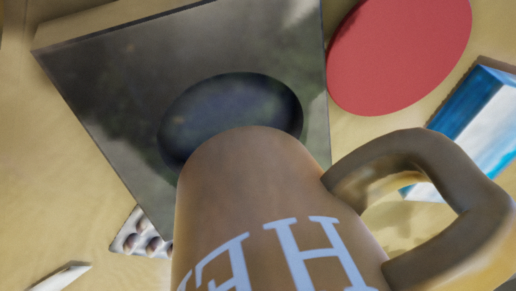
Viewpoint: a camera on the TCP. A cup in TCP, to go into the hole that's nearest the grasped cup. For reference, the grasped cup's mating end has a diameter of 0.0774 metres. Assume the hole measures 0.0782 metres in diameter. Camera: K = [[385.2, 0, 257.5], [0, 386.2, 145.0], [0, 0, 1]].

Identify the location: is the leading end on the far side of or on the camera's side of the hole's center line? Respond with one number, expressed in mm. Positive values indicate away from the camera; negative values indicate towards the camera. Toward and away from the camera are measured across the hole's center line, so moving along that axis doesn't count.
25.2
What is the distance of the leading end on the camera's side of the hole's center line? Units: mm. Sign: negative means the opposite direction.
-25.2
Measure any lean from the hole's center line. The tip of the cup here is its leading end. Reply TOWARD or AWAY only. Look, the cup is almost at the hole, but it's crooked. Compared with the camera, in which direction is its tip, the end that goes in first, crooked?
AWAY
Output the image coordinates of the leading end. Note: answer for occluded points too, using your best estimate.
(246, 183)
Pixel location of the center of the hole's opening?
(233, 135)
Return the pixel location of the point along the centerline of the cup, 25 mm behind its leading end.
(256, 213)
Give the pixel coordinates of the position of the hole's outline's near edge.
(215, 75)
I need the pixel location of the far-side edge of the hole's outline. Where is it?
(246, 181)
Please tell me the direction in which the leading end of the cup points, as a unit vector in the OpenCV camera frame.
[-0.21, -0.53, 0.82]
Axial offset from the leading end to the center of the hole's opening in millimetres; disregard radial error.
12.9 mm
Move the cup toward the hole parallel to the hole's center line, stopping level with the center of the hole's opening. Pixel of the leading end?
(241, 166)
